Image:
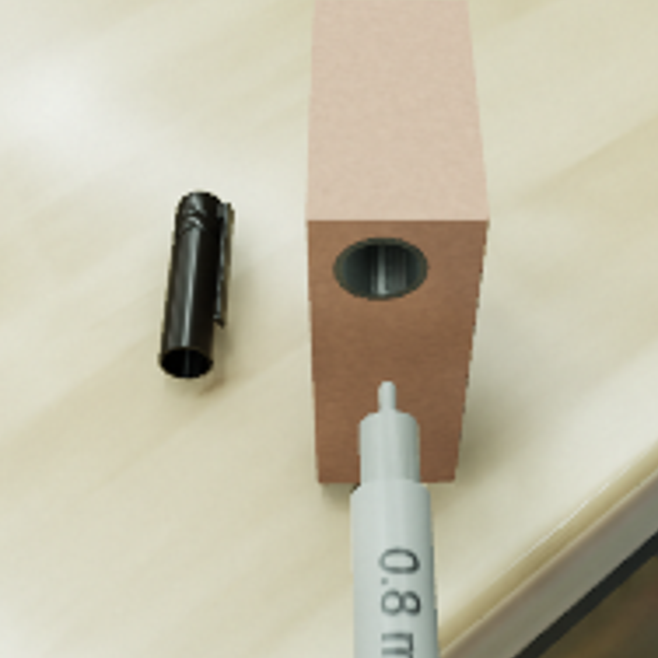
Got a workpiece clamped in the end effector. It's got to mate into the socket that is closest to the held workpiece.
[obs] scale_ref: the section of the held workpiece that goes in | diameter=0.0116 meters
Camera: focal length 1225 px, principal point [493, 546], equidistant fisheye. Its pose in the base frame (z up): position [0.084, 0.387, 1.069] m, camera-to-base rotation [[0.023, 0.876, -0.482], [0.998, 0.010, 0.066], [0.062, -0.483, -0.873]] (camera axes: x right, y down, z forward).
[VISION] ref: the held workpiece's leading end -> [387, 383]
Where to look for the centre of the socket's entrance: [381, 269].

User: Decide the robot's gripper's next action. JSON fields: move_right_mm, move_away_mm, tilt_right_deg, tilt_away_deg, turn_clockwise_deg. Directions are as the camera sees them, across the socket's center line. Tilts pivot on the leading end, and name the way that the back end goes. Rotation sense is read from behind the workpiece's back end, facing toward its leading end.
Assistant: {"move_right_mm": -0.5, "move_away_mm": -2.0, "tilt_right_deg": 0, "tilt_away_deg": 0, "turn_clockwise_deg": 0}
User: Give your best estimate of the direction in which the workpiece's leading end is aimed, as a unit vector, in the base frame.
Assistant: [-1.00, -0.05, 0.01]
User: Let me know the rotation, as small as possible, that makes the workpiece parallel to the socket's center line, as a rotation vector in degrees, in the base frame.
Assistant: [0, 0, 0]
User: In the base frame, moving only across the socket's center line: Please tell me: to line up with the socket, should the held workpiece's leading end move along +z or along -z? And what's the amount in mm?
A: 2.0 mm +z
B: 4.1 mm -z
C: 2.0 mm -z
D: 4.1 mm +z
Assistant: A
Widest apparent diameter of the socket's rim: 78 px
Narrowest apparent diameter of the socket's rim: 51 px
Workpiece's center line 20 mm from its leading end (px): [391, 495]
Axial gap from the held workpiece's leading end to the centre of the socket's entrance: 21.5 mm
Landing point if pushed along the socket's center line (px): [384, 277]
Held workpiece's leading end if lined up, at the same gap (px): [384, 375]
